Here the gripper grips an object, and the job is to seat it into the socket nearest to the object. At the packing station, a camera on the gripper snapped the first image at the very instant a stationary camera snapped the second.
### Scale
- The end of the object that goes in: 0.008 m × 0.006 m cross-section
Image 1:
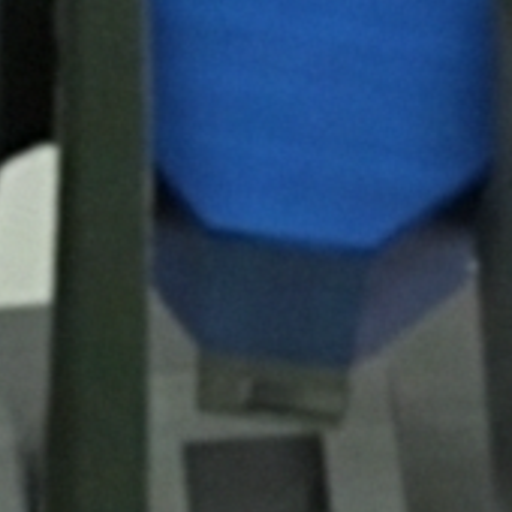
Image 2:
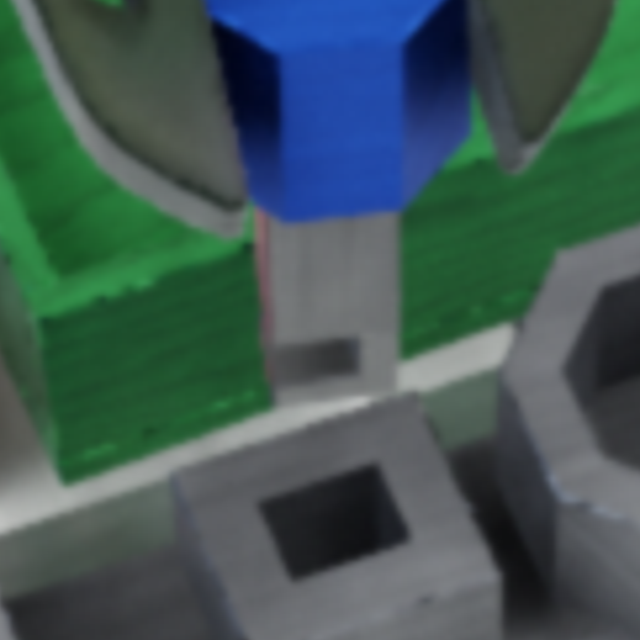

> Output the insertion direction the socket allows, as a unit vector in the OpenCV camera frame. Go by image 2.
[-0.04, 0.47, 0.88]
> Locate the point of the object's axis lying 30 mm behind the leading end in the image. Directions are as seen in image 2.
(322, 67)
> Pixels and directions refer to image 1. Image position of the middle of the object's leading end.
(275, 370)
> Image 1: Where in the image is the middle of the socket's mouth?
(257, 489)
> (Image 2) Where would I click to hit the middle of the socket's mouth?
(334, 521)
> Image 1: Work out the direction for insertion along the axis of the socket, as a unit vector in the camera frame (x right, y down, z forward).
[0.04, 0.39, 0.92]
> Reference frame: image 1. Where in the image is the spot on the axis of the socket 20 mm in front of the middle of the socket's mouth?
(273, 388)
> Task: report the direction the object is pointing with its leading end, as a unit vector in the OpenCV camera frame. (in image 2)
[-0.05, 0.48, 0.87]
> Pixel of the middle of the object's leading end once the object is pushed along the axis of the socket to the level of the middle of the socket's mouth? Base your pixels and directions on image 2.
(336, 530)
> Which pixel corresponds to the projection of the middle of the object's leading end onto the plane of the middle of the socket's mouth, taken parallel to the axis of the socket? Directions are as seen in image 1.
(258, 477)
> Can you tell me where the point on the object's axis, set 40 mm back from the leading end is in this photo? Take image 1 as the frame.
(310, 79)
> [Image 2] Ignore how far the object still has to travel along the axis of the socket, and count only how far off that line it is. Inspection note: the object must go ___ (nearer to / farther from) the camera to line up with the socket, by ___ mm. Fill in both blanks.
Farther from, 1 mm
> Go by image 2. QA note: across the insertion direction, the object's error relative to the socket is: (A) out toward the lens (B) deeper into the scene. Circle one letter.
A
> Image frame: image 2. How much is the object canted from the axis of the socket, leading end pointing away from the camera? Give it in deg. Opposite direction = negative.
-1
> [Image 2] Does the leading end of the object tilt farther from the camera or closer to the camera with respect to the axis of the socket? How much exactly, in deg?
Closer, 1 deg
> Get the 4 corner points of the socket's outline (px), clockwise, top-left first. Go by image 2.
(255, 502), (377, 460), (414, 541), (291, 583)
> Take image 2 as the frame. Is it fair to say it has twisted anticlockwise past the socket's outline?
No
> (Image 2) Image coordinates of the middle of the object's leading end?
(329, 363)
